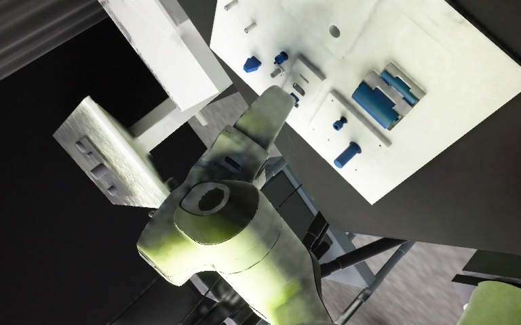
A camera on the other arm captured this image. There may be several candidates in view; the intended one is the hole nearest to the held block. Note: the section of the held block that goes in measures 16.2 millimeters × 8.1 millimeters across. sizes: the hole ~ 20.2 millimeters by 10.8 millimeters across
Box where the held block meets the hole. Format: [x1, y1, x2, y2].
[260, 40, 360, 140]
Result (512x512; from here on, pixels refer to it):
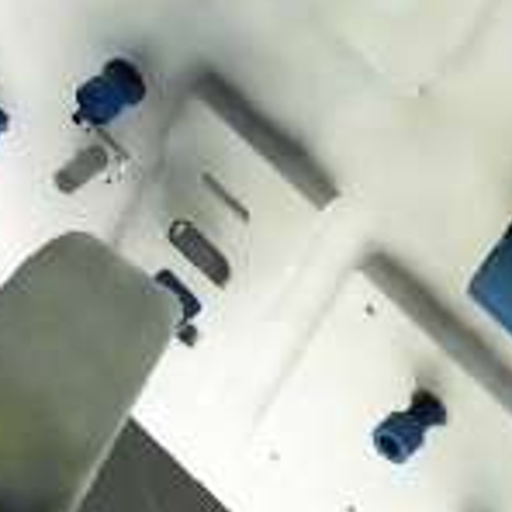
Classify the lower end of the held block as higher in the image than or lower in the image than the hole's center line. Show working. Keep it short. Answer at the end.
Leading end at (180, 292), hole at (200, 252)
Gap along the axis ≈ 13.5 mm
Pushed straight in, it lands at (211, 266)
Its miss has a component of 16.8 px toward the bottom of the picture
Scale that way ≈ 3.48 px/mm
Offset = 16.8 / 3.48 = 4.8 mm
So: Lower
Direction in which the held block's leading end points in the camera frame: [0.68, -0.61, 0.41]
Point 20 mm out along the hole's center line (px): (154, 291)
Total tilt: 1°
